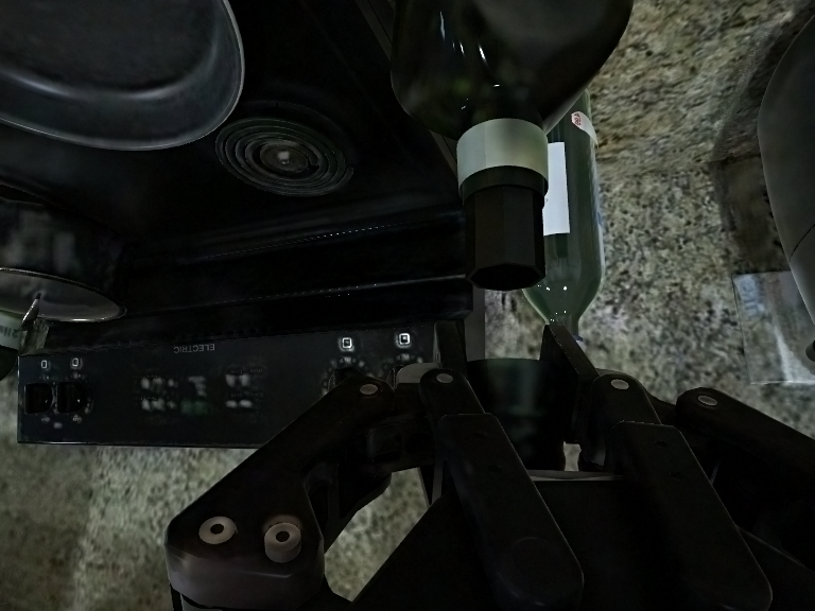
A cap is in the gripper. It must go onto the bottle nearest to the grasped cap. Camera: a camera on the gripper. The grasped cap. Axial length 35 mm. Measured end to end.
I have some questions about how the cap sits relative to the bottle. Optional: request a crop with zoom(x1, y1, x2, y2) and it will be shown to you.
zoom(380, 200, 670, 490)
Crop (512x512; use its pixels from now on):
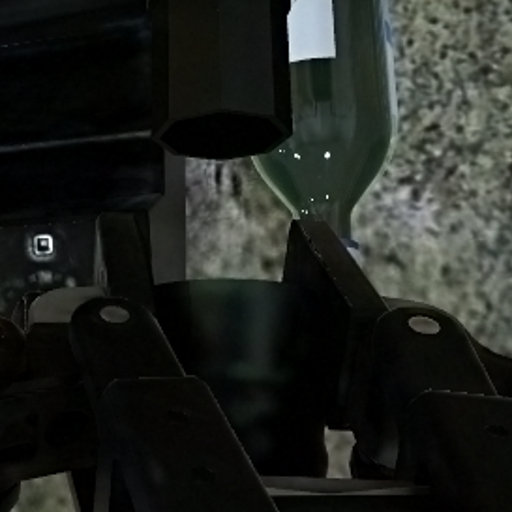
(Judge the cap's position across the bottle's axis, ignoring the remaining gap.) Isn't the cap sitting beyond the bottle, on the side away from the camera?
No
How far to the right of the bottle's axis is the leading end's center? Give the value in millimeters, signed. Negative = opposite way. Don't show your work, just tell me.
0.0
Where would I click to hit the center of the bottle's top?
(220,136)
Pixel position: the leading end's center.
(224,297)
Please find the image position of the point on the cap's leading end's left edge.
(134,298)
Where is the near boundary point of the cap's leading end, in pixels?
(223,277)
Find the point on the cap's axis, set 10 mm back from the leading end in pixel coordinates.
(226,356)
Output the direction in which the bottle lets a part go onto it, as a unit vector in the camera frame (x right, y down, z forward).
[0.04, -0.95, 0.32]
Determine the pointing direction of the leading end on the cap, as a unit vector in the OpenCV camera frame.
[0.03, -0.95, 0.32]
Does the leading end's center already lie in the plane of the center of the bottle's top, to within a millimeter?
no
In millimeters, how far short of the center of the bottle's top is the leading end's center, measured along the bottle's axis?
30.3 mm
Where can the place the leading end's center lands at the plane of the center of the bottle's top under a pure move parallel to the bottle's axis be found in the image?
(220,133)
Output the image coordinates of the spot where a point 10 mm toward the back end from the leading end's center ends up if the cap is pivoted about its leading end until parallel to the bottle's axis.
(225,356)
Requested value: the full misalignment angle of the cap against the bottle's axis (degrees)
1 degree
